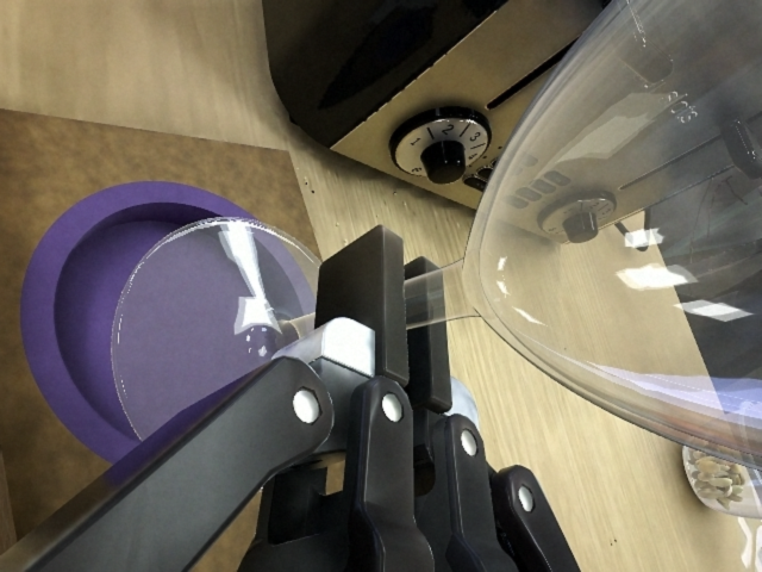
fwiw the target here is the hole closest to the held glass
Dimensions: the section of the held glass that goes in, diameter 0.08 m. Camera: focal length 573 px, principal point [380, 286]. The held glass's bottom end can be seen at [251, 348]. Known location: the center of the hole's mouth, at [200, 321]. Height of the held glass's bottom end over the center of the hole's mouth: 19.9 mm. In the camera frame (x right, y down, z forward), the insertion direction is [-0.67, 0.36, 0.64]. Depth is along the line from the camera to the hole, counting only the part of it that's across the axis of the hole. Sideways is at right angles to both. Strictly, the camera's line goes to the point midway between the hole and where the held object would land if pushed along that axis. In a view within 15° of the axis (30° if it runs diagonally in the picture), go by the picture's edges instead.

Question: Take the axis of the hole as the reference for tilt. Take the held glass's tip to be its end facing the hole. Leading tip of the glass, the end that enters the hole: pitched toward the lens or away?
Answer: Away

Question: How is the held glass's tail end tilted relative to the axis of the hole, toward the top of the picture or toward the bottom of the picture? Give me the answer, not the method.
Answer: Down

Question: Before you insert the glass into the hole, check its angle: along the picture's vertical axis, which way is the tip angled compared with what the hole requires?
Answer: Up

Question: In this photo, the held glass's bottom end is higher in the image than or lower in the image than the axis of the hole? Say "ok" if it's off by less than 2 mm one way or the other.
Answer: Lower

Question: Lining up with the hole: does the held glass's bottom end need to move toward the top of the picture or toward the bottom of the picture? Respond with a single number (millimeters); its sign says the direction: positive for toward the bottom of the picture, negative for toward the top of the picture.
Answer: -15.5
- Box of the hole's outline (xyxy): [54, 202, 307, 457]
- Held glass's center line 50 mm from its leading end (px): [366, 318]
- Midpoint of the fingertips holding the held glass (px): [382, 266]
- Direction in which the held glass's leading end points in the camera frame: [-0.69, 0.22, 0.69]
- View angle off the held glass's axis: 33°
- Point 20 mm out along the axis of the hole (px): [232, 299]
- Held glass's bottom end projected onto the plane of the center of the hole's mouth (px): [218, 367]
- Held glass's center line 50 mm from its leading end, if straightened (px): [363, 287]
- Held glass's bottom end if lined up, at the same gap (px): [231, 299]
